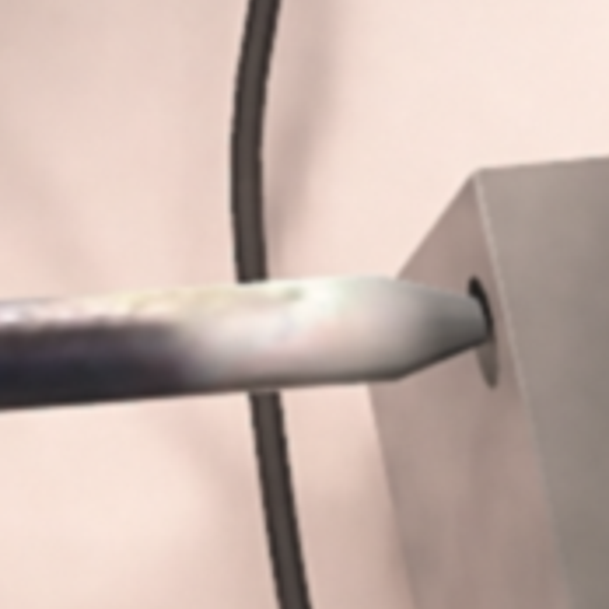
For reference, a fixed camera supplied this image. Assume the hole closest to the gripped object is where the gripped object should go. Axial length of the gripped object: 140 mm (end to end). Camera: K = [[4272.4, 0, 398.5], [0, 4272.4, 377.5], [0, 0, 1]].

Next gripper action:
Tilt the gripped object's rear end 6.8° away from the camera, pivoting on its leading end. Shift the gripped object 1.2 mm down in the image and 6.4 mm away from the camera. Then push it straight in.
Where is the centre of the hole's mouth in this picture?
[483, 332]
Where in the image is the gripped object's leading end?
[479, 321]
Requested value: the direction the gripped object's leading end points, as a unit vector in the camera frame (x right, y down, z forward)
[0.91, -0.07, 0.42]
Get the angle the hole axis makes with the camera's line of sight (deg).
71.0°
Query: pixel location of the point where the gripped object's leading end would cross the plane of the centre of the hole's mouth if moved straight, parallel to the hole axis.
[502, 318]
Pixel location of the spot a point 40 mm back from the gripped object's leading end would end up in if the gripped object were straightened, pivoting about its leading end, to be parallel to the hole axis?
[88, 364]
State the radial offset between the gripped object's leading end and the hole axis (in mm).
6.5 mm
